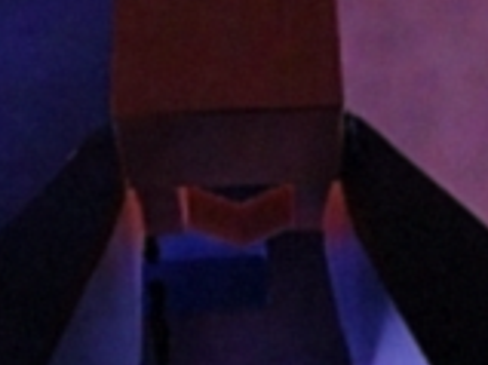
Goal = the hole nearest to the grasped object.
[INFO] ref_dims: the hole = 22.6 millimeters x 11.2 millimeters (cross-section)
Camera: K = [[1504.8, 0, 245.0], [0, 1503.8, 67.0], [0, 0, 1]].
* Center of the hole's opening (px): (167, 264)
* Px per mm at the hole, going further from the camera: 8.5
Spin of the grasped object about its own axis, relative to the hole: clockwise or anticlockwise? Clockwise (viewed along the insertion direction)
Clockwise
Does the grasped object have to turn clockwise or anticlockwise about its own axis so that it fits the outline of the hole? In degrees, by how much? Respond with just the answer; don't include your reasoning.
Anticlockwise, 2°
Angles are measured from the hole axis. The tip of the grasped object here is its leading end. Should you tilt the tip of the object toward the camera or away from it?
away
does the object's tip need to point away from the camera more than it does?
yes
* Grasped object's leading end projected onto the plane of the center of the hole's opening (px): (244, 258)
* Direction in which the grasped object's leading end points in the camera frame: [0.03, 0.51, 0.86]
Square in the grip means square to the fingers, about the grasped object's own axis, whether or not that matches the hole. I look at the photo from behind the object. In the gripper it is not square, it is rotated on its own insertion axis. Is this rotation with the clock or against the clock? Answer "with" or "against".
with
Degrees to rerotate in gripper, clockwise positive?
-2°
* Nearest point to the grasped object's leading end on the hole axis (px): (159, 240)
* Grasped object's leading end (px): (242, 234)
